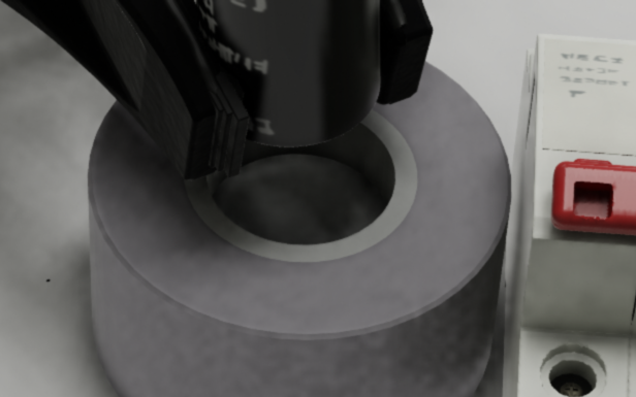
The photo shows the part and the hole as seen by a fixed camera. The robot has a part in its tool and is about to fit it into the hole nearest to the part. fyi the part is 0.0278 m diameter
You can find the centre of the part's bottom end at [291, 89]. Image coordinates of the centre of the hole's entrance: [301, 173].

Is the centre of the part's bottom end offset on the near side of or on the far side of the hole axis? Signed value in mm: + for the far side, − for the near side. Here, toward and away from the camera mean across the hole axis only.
1.1

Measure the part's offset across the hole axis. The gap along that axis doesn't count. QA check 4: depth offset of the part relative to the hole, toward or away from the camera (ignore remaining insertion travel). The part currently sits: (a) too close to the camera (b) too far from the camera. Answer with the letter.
b

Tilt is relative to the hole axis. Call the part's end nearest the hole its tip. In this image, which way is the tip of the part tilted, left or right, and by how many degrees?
Right, 4 degrees

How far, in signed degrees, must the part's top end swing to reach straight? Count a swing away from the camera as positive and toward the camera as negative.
-2°

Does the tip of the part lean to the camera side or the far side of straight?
It leans to the camera side, by 2°.
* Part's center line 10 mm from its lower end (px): [289, 42]
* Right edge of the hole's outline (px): [395, 178]
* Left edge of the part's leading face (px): [202, 88]
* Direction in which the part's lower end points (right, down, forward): [-0.01, 0.66, 0.75]
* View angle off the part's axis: 46 deg

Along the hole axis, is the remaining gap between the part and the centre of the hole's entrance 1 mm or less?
No
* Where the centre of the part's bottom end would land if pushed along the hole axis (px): [288, 168]
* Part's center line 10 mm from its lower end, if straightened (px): [293, 43]
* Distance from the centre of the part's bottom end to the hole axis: 2.4 mm
